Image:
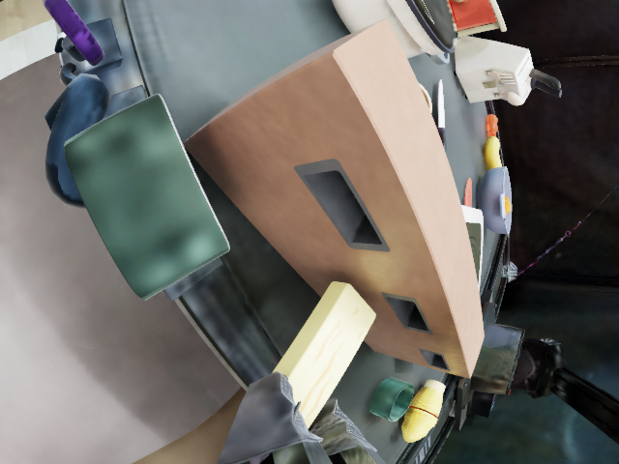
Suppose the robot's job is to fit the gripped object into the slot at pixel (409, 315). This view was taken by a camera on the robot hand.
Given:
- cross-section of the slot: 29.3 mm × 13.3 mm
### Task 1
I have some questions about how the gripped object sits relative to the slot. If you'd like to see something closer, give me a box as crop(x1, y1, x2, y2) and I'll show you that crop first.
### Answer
crop(220, 190, 460, 430)
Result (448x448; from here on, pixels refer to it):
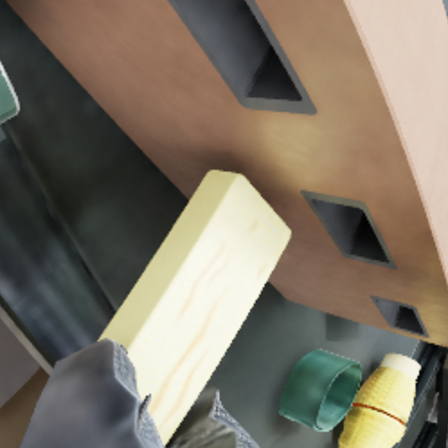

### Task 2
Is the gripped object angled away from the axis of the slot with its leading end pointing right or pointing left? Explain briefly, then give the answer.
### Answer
Leading end at (254, 200)
30 mm back along its center line: (185, 315)
If it were straight, that would be at (189, 317)
The difference has a component of 4.3 px left
At about 4.68 px/mm, that's 4.3 / 4.68 = 0.9 mm
Its rear end leans asin(0.9 / 30) = 2° that way, so its leading end points right
Final answer: right

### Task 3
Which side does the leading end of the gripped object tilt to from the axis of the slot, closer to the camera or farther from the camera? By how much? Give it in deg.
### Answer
0°

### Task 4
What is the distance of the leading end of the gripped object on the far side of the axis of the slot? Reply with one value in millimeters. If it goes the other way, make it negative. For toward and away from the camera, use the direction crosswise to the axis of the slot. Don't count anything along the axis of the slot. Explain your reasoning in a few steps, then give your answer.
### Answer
Leading end at (254, 200), slot at (353, 233)
Gap along the axis ≈ 5.8 mm
Pushed straight in, it lands at (265, 179)
Its miss has a component of 12.7 px closer to the camera
Scale that way ≈ 1.55 px/mm
Offset = 12.7 / 1.55 = 8.2 mm
Final answer: -8.2

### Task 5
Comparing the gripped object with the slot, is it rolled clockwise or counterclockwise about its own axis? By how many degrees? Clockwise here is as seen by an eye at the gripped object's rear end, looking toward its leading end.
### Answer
6° counterclockwise

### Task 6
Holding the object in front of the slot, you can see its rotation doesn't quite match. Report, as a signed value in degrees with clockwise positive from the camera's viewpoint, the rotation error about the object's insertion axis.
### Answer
-6 degrees

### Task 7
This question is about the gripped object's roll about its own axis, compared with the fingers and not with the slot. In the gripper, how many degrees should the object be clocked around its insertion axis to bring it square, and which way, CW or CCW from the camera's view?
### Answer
8° CW

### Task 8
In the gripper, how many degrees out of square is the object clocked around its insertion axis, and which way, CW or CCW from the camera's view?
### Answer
8° CCW
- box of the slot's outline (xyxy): [309, 198, 390, 263]
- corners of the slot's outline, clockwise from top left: (309, 198), (362, 208), (390, 263), (345, 253)
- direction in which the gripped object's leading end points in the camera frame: [0.53, -0.73, 0.43]
